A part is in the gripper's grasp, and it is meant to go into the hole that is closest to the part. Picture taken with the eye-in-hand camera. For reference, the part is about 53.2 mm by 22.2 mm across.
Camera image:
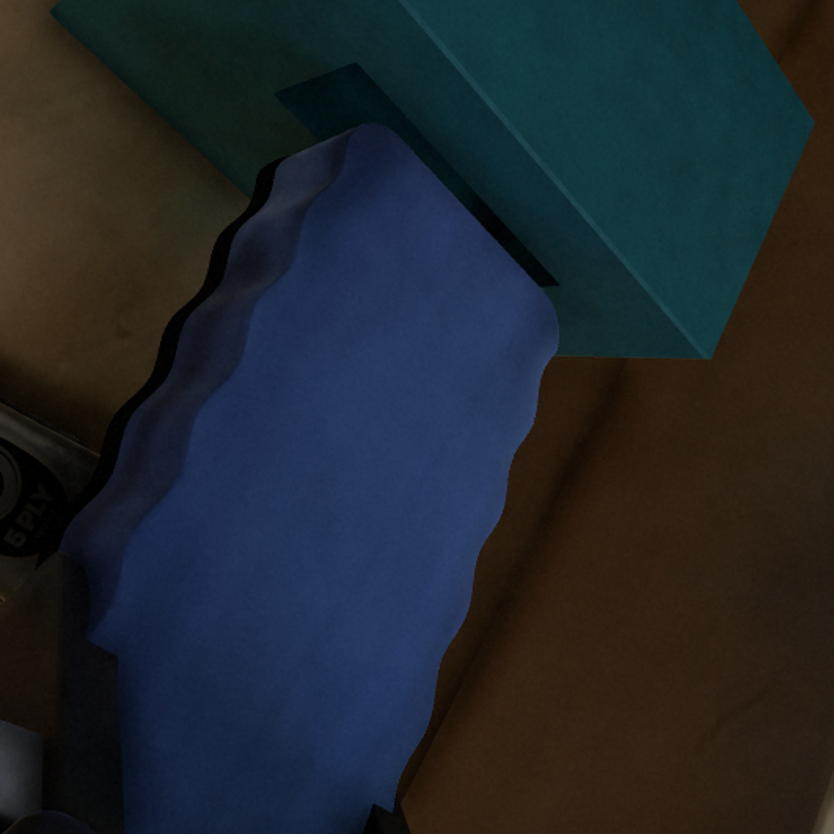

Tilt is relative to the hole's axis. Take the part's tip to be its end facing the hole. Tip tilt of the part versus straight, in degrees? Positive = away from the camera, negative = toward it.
+8°
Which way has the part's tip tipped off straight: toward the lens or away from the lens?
Away from the lens, by 8°.
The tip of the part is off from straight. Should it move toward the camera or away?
toward
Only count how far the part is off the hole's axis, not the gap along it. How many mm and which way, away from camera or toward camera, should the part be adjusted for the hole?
5.9 mm away from the camera.
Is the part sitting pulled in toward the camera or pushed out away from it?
Pulled in toward the camera, 5.9 mm.
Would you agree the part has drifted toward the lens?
Yes
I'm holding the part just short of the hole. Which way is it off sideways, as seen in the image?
Right.
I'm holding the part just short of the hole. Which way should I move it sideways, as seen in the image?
Left.
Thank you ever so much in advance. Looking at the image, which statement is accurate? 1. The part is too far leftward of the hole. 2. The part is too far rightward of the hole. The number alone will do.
2
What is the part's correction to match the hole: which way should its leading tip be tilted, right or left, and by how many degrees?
Right, 5 degrees
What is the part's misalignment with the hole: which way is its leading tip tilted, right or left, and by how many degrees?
Left, 5 degrees
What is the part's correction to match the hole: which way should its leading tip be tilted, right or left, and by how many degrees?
Right, 5 degrees
